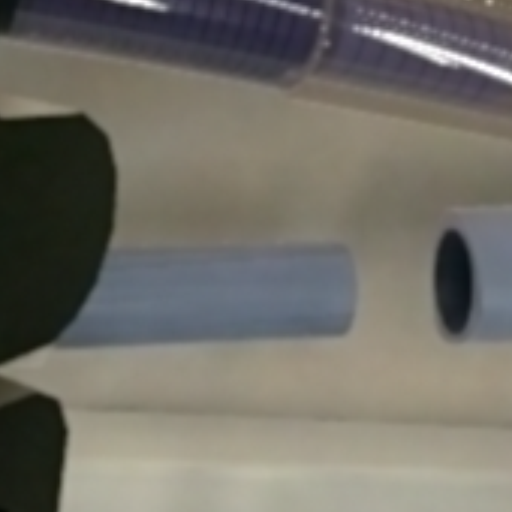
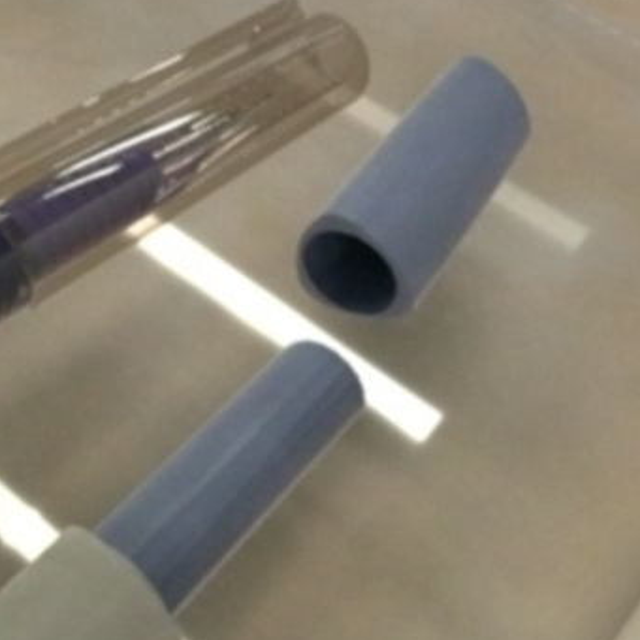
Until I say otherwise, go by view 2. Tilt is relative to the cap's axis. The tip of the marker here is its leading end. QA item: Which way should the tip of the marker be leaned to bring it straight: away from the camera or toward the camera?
The tip should be leaned 4° toward the camera.
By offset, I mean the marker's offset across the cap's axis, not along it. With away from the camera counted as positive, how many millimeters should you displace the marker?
-2.6 mm
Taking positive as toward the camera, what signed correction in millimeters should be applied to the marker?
+2.6 mm
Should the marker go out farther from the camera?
No
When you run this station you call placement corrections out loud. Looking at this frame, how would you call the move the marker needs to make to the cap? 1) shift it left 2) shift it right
1
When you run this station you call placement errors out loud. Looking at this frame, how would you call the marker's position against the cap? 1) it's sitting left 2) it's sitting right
2
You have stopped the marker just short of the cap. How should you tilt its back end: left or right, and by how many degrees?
Right, 6°
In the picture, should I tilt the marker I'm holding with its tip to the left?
Yes
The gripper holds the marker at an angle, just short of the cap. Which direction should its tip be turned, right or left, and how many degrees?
Left, 6 degrees
